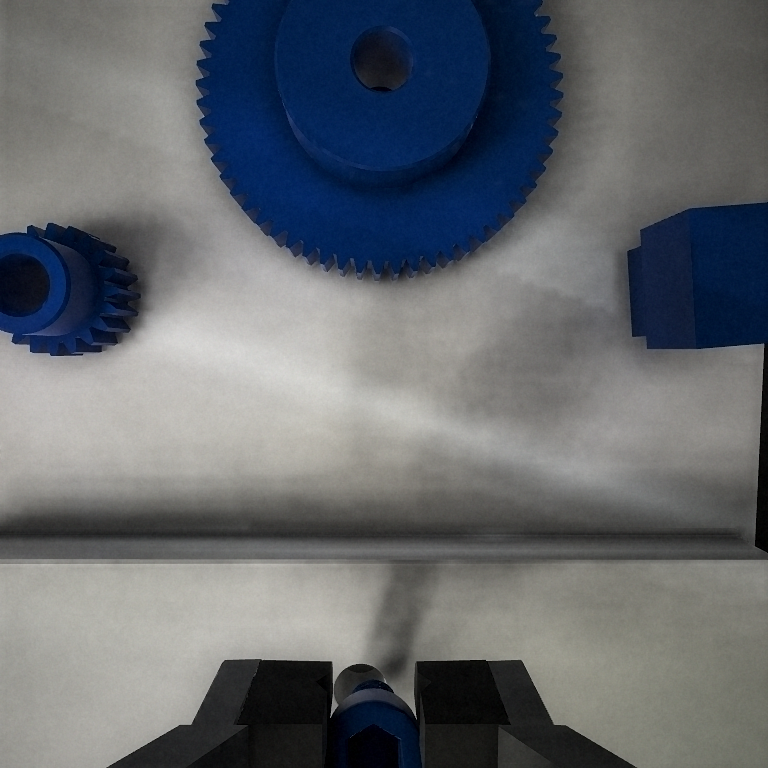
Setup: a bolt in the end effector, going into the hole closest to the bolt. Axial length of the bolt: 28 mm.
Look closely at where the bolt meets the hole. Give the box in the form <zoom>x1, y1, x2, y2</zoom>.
<zoom>290, 608, 450, 768</zoom>
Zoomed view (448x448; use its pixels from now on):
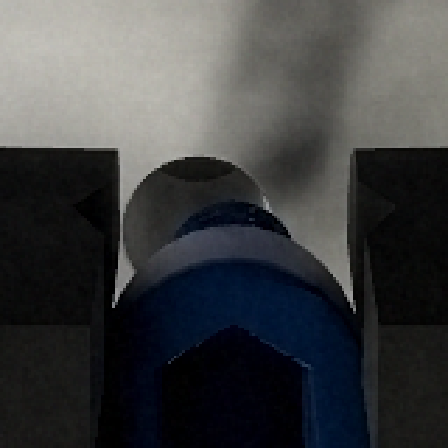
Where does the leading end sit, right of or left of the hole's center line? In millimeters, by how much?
right, 2 mm
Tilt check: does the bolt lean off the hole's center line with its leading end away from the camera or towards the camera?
away
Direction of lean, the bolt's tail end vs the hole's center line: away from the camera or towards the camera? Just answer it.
towards
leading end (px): (232, 273)
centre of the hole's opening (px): (197, 229)
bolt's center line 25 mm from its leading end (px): (232, 398)
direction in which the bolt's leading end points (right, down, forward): [-0.02, 0.28, 0.96]
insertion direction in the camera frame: [-0.03, -0.06, 1.00]
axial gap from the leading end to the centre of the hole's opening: 5 mm
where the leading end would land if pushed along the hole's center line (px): (230, 230)
